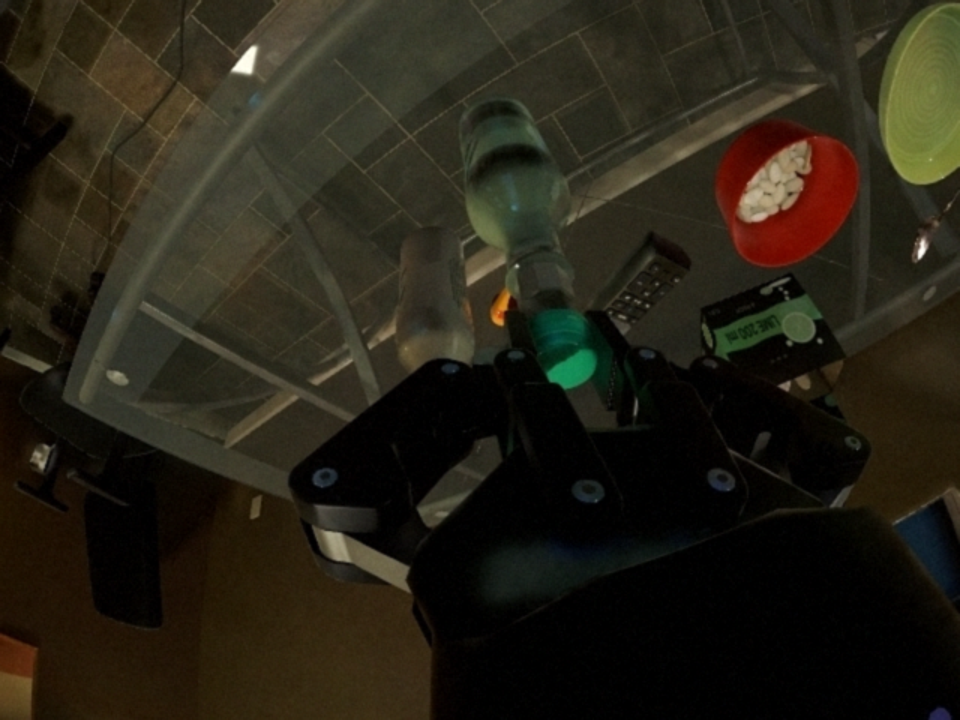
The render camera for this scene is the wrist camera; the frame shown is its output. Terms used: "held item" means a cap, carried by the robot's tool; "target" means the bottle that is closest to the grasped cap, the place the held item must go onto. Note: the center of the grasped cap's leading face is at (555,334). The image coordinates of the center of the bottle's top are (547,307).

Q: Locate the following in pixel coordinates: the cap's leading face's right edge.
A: (590,326)

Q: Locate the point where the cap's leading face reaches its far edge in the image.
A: (561,356)

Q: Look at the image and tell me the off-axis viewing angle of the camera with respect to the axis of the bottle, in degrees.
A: 47°

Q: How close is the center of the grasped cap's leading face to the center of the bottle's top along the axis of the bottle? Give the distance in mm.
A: 5.0 mm

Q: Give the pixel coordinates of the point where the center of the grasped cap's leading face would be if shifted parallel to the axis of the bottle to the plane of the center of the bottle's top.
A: (553,324)

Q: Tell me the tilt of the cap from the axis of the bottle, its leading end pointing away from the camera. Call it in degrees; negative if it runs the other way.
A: +5

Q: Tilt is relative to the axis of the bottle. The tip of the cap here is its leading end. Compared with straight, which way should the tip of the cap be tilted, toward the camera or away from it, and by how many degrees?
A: Toward the camera, 5°

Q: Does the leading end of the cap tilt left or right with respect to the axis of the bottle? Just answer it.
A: right

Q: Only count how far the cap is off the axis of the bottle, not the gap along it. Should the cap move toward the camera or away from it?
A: toward
